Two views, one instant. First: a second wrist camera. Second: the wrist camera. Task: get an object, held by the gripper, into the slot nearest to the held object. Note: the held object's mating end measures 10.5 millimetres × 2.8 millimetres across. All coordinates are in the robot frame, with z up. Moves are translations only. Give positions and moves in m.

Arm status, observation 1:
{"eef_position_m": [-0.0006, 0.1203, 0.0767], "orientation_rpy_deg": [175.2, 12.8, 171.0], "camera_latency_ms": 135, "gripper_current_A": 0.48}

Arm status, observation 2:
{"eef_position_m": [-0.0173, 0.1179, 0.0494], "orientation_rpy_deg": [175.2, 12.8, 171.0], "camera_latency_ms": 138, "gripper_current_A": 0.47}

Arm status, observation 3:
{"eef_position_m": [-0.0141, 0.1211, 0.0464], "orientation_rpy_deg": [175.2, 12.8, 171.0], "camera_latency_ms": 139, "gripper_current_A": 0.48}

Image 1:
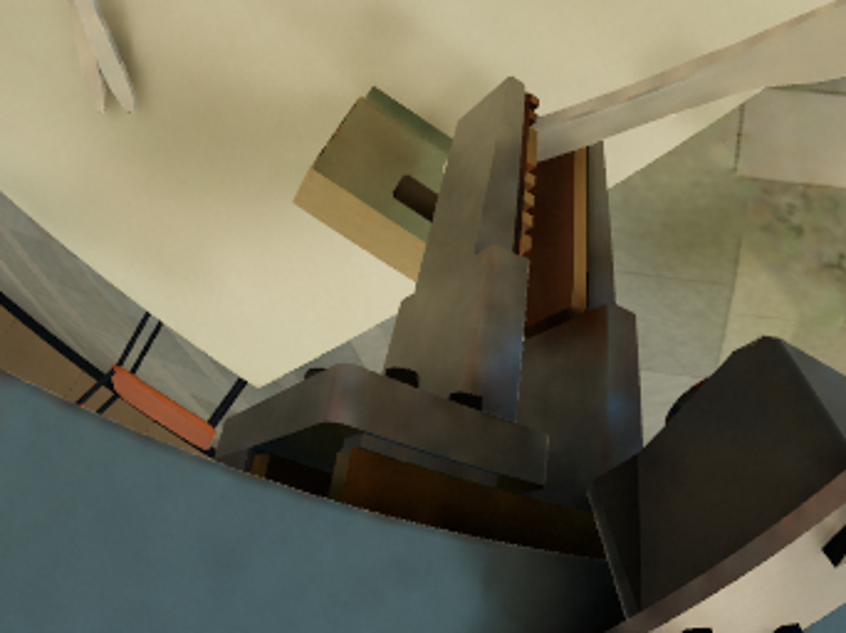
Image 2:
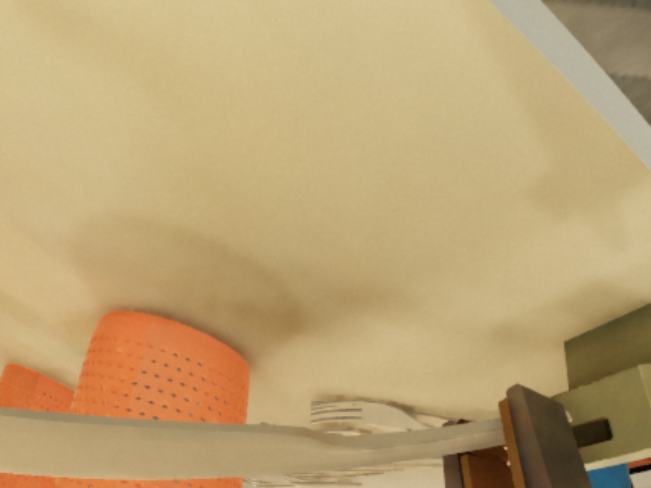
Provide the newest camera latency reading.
139 ms
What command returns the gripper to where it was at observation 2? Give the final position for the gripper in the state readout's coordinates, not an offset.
[-0.0173, 0.1179, 0.0494]
